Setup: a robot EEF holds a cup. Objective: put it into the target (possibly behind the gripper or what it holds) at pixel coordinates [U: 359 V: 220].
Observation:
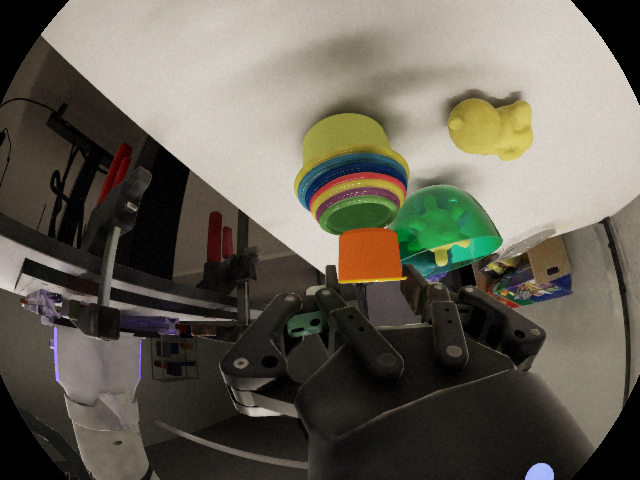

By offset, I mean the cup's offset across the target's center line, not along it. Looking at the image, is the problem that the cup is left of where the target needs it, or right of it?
It's right of it.
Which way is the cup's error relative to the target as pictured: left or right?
Right
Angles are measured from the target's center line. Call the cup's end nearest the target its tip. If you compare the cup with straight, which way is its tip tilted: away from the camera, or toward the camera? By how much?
Toward the camera, 12 degrees
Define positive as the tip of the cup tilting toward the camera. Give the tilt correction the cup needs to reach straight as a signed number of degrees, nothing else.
-12
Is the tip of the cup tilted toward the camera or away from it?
toward
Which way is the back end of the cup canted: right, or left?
It's canted left.
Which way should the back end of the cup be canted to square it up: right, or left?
It should be canted right.
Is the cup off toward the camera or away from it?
away
